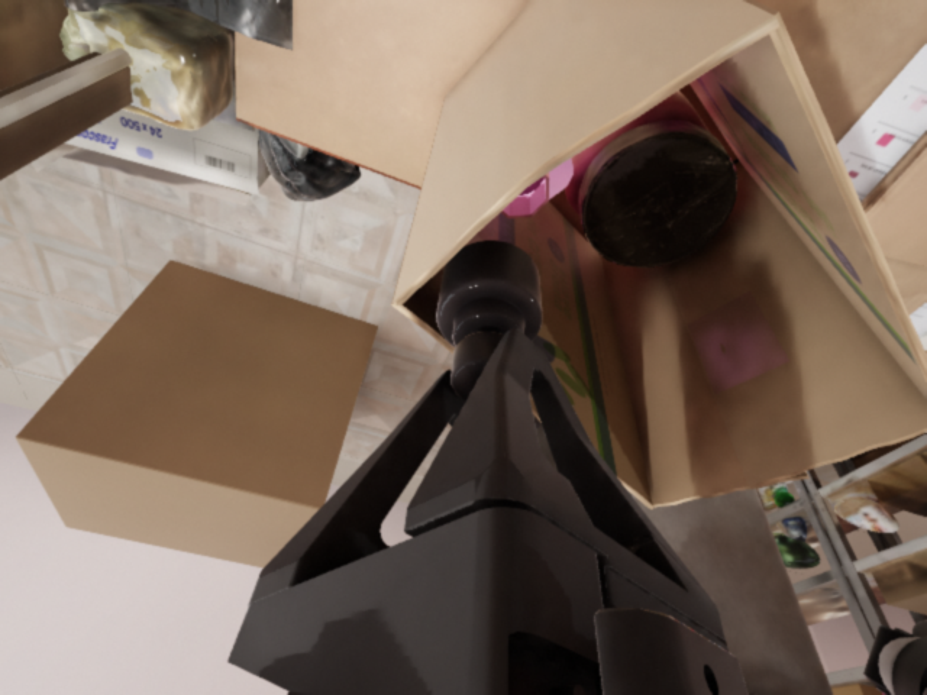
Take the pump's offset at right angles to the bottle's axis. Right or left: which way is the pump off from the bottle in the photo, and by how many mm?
Left, 10 mm
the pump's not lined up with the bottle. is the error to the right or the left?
to the left
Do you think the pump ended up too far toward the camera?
Yes
